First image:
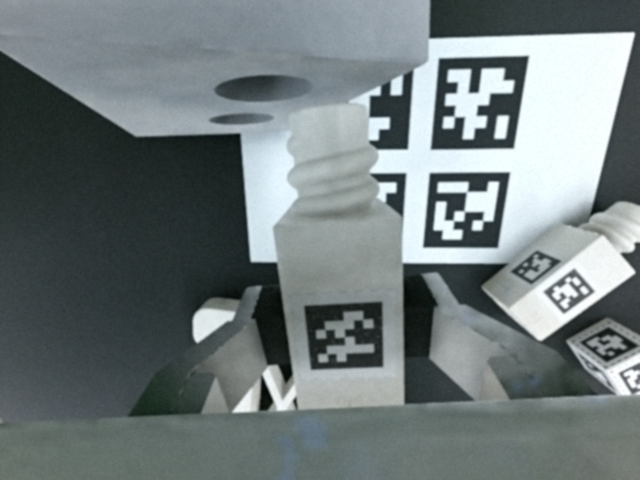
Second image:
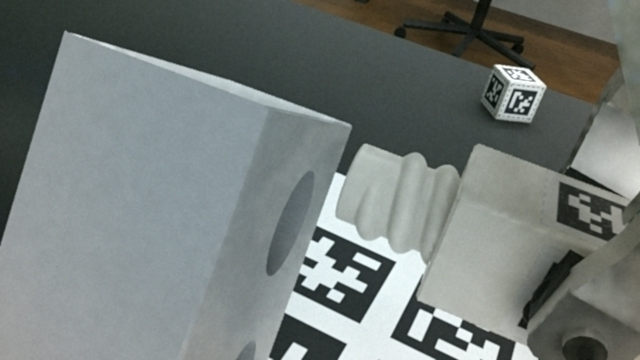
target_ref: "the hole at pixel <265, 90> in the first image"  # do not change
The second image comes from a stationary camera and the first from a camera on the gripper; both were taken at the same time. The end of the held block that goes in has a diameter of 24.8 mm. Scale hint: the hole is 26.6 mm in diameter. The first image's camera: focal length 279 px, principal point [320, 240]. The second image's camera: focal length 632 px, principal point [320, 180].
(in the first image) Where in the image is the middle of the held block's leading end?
[327, 111]
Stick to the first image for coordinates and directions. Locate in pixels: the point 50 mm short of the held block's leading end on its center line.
[341, 289]
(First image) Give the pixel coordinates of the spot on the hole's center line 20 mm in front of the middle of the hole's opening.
[274, 166]
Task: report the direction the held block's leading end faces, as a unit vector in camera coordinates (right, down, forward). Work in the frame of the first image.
[-0.09, -0.96, -0.27]
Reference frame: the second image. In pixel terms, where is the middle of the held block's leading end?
[349, 180]
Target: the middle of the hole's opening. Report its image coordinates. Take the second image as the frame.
[291, 223]
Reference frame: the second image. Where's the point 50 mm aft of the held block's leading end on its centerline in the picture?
[546, 258]
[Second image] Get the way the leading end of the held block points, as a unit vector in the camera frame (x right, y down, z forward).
[-0.91, -0.36, 0.17]
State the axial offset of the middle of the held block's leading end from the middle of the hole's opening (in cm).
0.77 cm
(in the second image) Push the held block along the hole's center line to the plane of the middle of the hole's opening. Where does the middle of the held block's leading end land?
[321, 169]
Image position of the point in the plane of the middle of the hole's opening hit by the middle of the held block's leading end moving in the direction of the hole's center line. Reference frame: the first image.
[325, 77]
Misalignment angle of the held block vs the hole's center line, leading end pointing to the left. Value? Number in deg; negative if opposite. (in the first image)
1
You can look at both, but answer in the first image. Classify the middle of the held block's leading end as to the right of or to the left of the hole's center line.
Right
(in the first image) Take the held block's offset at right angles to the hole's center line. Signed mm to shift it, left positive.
15.8 mm
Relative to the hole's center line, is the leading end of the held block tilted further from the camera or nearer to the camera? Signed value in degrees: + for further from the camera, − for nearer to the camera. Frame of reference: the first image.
-1
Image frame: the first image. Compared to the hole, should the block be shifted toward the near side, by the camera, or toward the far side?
Toward the far side, 8.3 mm.
